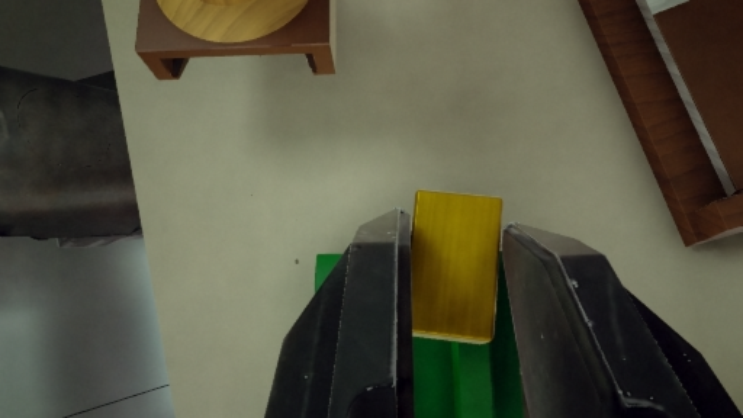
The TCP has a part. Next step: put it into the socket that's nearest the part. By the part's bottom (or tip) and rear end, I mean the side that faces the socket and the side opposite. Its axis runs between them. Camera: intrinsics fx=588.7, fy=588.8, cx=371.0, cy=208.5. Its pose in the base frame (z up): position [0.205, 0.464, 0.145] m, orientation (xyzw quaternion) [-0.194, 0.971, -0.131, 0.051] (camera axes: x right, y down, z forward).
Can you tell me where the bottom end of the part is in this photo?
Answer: (448, 273)
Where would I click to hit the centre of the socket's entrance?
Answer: (416, 359)
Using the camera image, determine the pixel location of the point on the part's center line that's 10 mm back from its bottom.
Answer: (452, 265)
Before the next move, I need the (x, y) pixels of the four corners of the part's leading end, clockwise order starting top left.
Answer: (415, 207), (493, 215), (484, 344), (401, 334)
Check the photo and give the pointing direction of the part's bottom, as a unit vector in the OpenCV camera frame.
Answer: [0.07, 0.25, 0.97]
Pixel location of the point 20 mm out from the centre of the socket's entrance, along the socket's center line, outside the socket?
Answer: (419, 356)
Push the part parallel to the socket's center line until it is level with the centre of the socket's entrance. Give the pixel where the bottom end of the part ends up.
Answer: (445, 280)
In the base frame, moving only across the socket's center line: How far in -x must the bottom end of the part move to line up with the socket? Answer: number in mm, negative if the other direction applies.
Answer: +0.3
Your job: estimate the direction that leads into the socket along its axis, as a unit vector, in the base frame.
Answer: [0.00, 0.00, -1.00]
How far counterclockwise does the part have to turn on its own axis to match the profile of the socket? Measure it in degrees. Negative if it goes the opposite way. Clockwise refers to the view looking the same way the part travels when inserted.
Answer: +8
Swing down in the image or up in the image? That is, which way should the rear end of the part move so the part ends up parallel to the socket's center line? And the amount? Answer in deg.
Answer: 1° up
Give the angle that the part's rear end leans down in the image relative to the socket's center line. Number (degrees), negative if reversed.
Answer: +1
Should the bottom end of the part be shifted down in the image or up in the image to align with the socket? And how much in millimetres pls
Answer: 16.4 mm down
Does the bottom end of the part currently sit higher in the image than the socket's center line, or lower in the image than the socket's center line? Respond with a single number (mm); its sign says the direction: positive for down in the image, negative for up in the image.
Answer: -16.4
